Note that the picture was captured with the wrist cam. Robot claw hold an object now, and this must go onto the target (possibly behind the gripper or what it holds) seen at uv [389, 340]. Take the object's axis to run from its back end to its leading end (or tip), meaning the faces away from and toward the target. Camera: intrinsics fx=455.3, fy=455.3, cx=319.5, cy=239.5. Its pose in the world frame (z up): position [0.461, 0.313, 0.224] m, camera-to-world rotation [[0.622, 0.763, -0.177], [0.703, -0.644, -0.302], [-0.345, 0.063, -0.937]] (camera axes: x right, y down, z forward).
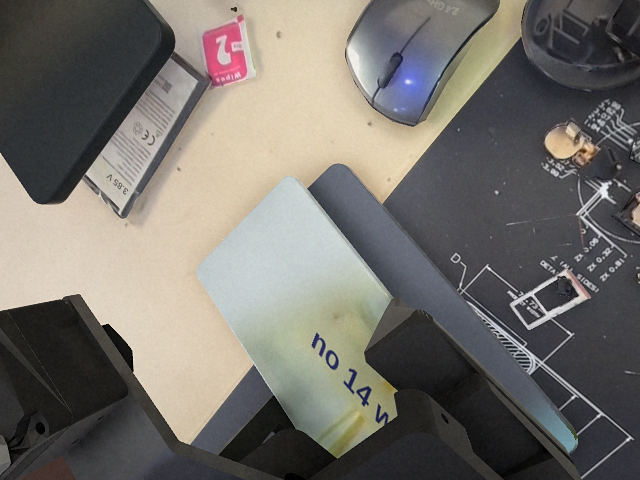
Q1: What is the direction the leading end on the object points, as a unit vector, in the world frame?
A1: [0.12, -0.02, -0.99]
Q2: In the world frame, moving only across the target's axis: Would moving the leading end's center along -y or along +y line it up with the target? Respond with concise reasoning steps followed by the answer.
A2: Move right ≈ 16.4 mm, along [0.66, 0.75, 0.00]
Move down in the image ≈ -6.4 mm, along [0.75, -0.66, 0.00]
y: 16.4 × 0.75 + -6.4 × -0.66 = 16.5 mm
Answer: +y
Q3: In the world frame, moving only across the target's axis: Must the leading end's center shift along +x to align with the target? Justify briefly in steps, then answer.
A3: Move right ≈ 16.4 mm, along [0.66, 0.75, 0.00]
Move down in the image ≈ -6.4 mm, along [0.75, -0.66, 0.00]
x: 16.4 × 0.66 + -6.4 × 0.75 = 6.0 mm
Answer: yes
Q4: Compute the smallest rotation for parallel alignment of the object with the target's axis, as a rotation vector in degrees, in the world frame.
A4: [1, 7, 0]
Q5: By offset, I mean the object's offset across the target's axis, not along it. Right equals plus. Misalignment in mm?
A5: -16.4 mm
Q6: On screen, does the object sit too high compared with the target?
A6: No
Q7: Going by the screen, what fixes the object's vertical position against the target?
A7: Bring it higher
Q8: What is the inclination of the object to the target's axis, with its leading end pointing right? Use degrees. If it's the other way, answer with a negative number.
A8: 4
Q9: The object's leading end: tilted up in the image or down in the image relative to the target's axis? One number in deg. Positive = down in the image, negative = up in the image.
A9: 6
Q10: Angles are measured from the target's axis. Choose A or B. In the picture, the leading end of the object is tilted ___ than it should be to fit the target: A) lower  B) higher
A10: A
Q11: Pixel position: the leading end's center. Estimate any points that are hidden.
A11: (345, 361)
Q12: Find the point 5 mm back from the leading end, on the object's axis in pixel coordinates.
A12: (341, 363)
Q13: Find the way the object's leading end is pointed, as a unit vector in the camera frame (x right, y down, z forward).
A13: [0.40, 0.04, 0.91]
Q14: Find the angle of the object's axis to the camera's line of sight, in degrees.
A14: 24
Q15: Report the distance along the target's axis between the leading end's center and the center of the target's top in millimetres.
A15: 17.2 mm
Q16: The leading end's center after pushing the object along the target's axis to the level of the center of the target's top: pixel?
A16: (356, 350)
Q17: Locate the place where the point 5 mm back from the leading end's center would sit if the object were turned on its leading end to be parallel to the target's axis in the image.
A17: (342, 364)
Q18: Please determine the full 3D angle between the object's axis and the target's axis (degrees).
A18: 7
